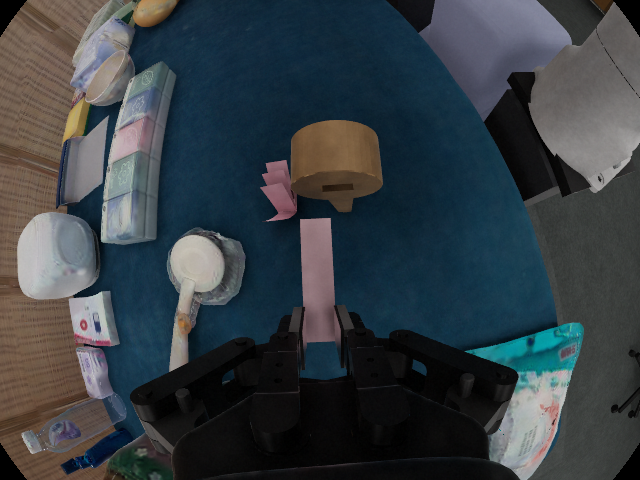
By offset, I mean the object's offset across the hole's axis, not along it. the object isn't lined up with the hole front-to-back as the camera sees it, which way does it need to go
back, away from the camera

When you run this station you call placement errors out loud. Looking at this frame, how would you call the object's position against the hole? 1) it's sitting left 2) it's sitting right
1

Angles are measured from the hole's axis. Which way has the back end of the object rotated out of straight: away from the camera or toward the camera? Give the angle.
Toward the camera, 4.0°
